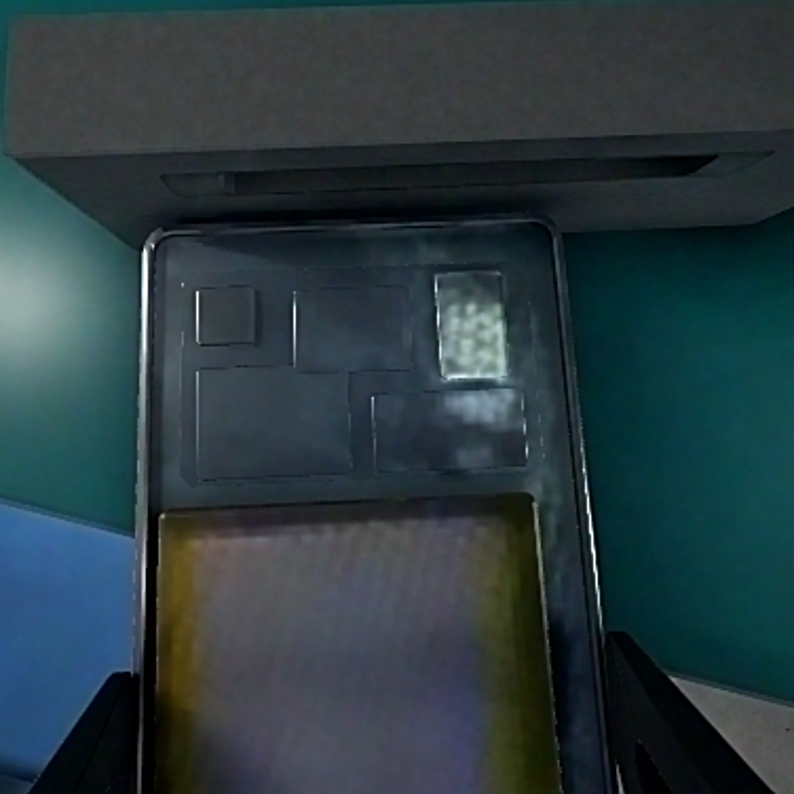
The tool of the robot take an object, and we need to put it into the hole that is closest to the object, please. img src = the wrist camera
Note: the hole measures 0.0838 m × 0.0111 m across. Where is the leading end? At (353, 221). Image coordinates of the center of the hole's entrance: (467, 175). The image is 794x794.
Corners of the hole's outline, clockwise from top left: (215, 174), (722, 154), (689, 175), (226, 194)
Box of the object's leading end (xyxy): [152, 210, 552, 232]
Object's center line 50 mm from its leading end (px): (363, 487)
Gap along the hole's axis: 2.4 mm
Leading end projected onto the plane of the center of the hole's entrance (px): (353, 209)
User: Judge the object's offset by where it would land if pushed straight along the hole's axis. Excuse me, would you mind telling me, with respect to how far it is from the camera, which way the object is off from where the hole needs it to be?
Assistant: Too far from the camera
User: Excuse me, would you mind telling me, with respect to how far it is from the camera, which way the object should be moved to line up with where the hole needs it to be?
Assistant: Nearer the camera
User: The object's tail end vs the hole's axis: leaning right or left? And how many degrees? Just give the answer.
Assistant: Left, 1 deg
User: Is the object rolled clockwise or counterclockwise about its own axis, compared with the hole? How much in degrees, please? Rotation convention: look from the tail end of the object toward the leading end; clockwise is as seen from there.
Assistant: Counterclockwise, 1 deg
